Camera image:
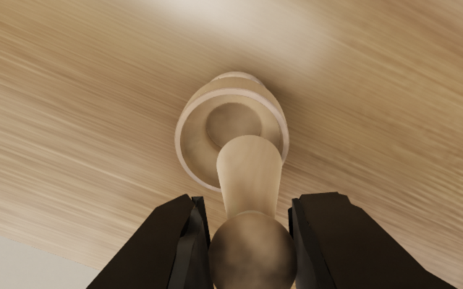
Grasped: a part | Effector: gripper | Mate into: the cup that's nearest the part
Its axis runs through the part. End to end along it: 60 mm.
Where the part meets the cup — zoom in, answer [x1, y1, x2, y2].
[70, 9, 350, 289]
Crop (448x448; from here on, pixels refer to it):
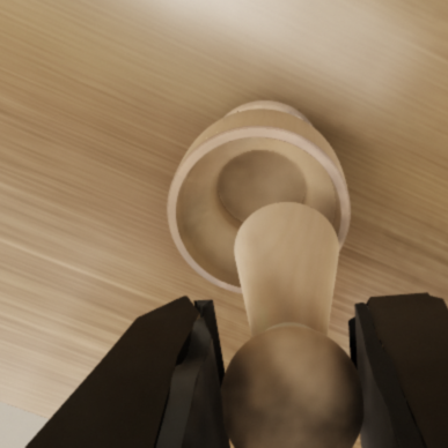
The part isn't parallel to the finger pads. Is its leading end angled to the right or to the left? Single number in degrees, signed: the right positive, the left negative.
1
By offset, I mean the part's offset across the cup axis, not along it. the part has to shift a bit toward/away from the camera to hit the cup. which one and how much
toward, 3.8 mm
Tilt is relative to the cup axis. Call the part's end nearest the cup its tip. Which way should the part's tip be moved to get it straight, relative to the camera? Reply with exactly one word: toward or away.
toward
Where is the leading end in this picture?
(286, 250)
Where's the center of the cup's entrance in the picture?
(258, 217)
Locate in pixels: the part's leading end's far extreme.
(284, 295)
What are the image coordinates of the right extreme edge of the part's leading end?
(338, 252)
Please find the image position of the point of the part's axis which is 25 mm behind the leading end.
(288, 306)
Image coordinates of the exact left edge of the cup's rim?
(176, 215)
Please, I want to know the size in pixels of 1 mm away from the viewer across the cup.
3.6
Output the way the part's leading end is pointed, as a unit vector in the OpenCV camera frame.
[0.04, -0.36, 0.93]
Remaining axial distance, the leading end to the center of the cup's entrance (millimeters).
10.7 mm
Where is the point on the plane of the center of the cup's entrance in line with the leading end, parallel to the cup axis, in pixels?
(285, 232)
